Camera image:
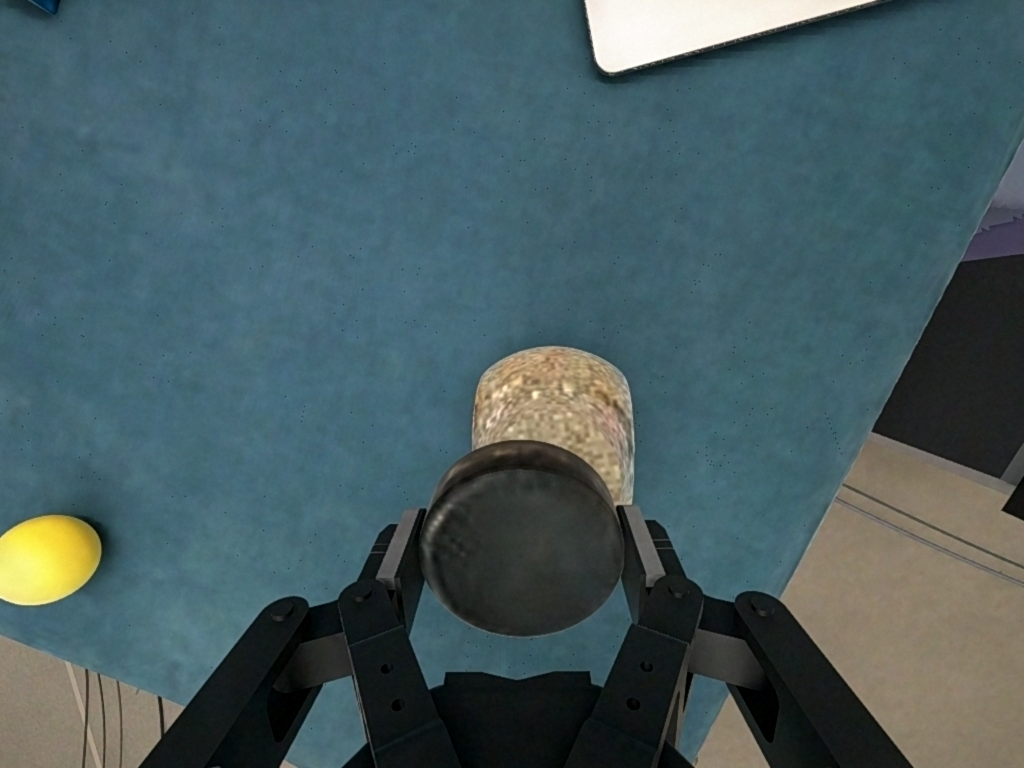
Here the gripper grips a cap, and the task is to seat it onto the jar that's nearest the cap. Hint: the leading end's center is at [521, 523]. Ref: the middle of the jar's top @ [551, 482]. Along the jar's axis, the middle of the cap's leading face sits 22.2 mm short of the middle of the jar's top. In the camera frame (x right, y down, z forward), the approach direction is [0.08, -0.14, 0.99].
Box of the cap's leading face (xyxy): [429, 439, 615, 597]
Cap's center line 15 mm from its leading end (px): [521, 551]
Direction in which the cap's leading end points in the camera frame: [0.03, -0.33, 0.94]
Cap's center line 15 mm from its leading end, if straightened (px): [518, 542]
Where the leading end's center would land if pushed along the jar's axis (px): [525, 500]
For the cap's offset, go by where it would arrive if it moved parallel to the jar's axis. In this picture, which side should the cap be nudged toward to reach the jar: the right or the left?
It should be nudged toward the right.
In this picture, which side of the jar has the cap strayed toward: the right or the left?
It has strayed toward the left.
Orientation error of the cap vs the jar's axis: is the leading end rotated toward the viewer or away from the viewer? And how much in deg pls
Toward, 11°
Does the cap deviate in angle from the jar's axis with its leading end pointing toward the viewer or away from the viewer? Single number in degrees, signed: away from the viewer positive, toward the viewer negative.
-11
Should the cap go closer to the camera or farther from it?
Closer
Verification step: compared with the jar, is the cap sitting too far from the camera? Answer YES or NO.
YES
